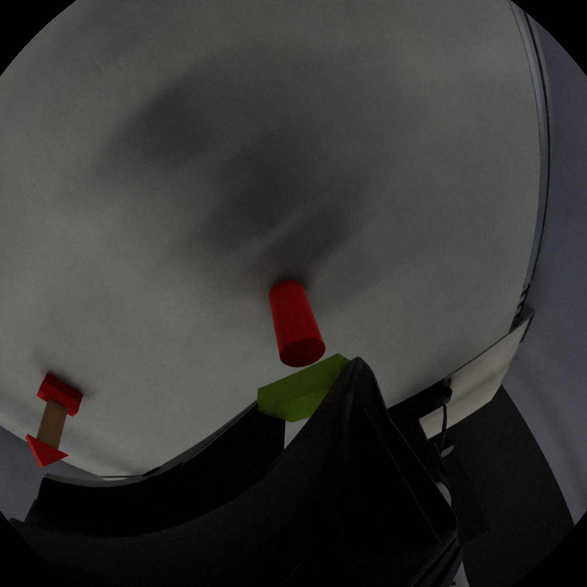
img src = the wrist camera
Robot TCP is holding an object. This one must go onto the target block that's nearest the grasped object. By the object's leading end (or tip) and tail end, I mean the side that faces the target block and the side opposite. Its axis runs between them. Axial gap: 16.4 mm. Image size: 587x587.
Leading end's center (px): (310, 381)
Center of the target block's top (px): (303, 353)
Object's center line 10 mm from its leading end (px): (312, 400)
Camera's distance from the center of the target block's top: 13.3 cm
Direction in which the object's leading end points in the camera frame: [-0.02, -0.70, 0.72]
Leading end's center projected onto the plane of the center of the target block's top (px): (303, 356)
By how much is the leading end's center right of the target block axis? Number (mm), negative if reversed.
0
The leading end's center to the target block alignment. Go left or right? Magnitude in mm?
0 mm
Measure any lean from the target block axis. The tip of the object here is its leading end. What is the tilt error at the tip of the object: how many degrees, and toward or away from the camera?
4° toward the camera
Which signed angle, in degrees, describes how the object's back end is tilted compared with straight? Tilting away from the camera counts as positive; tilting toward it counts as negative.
+4°
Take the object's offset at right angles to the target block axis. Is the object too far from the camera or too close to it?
Too far from the camera, by 2 mm.
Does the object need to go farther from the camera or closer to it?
Closer to the camera, by 2 mm.
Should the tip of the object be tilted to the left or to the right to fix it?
The tip should be tilted to the left.
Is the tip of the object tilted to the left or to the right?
The tip is tilted to the right.
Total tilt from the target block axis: 11°
